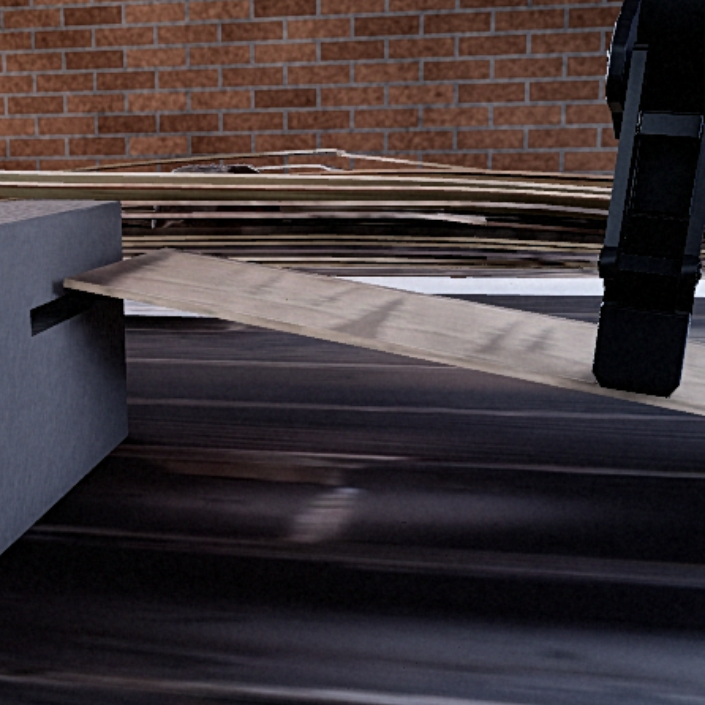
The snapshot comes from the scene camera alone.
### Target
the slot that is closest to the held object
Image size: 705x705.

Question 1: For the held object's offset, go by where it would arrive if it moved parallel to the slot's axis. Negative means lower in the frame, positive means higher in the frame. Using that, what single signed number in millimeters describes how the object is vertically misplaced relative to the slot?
+11.7 mm

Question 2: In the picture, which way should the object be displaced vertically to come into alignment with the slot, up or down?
Down

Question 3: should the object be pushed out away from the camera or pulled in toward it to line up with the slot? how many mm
pulled in toward the camera, 9.9 mm

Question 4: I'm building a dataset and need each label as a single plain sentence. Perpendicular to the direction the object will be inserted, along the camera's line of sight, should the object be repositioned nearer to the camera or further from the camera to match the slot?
It should be repositioned nearer to the camera.

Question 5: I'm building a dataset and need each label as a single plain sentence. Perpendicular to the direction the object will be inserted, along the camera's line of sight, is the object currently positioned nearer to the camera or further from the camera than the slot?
It is positioned further from the camera.

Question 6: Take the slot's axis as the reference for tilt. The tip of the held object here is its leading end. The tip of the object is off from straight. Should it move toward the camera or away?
toward

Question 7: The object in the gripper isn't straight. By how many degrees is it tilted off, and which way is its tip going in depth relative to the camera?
10°, tip away from the camera

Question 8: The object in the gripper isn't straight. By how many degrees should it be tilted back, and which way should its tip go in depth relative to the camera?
10°, tip toward the camera

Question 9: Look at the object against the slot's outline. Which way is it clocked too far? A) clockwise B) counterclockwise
B

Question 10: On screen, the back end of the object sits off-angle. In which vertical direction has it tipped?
Down

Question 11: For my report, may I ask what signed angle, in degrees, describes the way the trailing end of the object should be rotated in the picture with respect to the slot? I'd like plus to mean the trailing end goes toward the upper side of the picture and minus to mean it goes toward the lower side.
+9°
